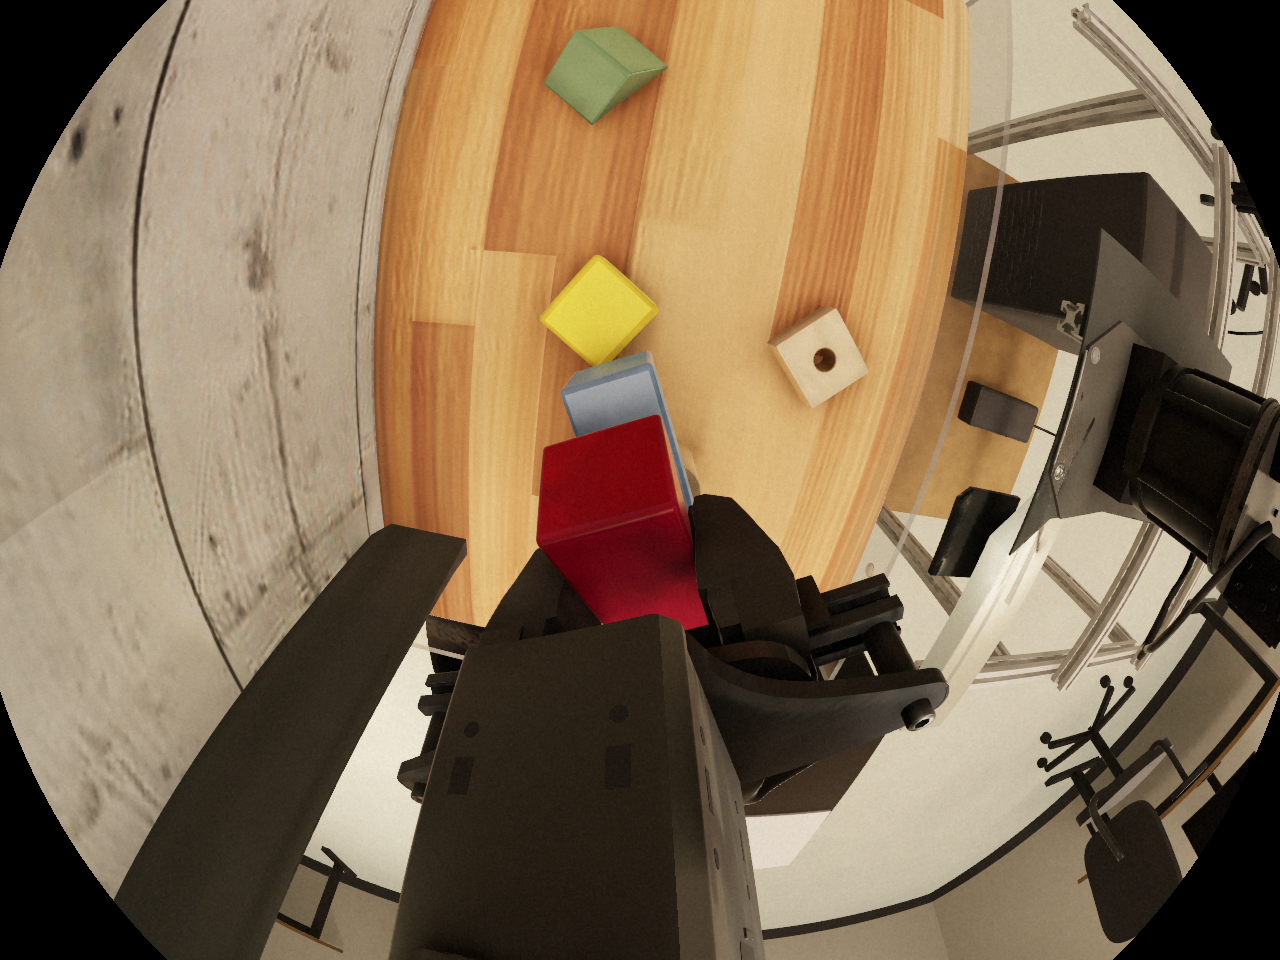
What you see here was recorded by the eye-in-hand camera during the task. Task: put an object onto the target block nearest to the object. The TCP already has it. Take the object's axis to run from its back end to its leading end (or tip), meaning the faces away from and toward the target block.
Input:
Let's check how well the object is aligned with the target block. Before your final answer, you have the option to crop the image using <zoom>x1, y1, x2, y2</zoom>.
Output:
<zoom>460, 260, 840, 640</zoom>
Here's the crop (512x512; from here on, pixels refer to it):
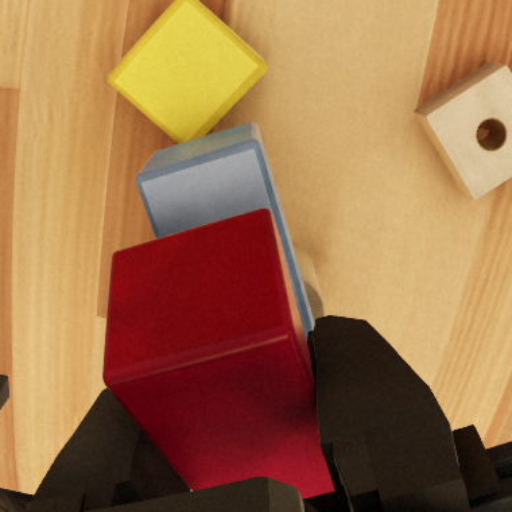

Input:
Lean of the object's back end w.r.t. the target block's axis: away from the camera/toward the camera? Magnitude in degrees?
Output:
away, 22°

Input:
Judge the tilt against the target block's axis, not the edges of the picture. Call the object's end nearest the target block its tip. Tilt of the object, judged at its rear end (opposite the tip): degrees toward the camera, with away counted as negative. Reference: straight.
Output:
-22°

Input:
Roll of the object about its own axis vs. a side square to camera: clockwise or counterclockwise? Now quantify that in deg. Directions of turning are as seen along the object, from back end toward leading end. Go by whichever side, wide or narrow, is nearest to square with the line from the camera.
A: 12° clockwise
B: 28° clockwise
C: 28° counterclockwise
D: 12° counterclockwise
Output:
D

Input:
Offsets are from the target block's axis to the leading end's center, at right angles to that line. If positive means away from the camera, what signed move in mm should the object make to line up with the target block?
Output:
-5.0 mm

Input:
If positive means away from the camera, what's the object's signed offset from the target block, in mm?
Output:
+5.0 mm

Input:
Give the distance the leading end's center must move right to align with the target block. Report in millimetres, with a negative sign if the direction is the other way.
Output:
-0.5
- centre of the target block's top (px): (236, 285)
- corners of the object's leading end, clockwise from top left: (109, 248), (268, 202), (329, 392), (214, 420)
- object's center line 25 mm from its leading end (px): (248, 436)
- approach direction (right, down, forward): [0.01, -0.41, 0.91]
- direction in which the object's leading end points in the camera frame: [-0.10, -0.72, 0.69]
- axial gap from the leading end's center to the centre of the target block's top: 12.4 mm
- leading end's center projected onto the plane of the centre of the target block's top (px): (237, 306)
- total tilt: 23°
